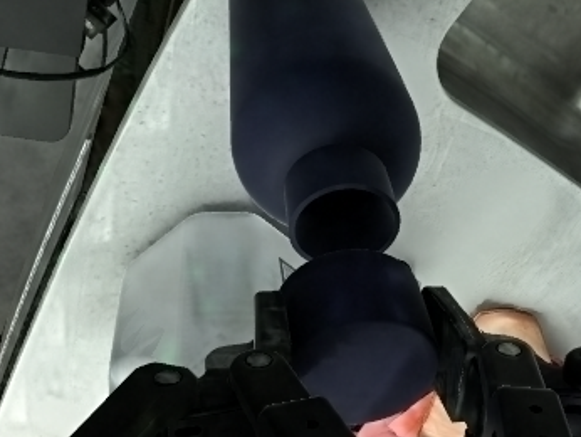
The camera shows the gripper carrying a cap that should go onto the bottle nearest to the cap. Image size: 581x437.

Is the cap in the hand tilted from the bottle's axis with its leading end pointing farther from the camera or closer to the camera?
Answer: farther
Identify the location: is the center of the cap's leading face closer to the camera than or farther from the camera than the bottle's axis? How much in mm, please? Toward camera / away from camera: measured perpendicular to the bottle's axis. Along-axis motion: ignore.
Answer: 0 mm
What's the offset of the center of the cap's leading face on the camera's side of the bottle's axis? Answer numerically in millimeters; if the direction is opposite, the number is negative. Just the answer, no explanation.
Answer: 0
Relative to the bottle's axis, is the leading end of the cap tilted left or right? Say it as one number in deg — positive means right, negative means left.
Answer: -1
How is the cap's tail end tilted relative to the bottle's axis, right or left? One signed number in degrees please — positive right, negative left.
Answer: 1
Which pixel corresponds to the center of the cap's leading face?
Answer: [347, 305]
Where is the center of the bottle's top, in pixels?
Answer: [344, 228]
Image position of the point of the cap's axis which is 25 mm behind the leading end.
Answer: [360, 372]
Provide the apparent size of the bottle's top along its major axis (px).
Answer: 113 px
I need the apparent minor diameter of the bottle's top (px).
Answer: 82 px
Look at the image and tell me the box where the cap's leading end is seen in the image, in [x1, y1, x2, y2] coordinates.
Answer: [273, 247, 419, 354]
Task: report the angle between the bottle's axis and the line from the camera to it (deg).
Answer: 44°
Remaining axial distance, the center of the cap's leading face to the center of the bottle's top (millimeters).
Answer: 31 mm
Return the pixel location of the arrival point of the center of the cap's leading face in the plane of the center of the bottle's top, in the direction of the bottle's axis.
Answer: [334, 230]
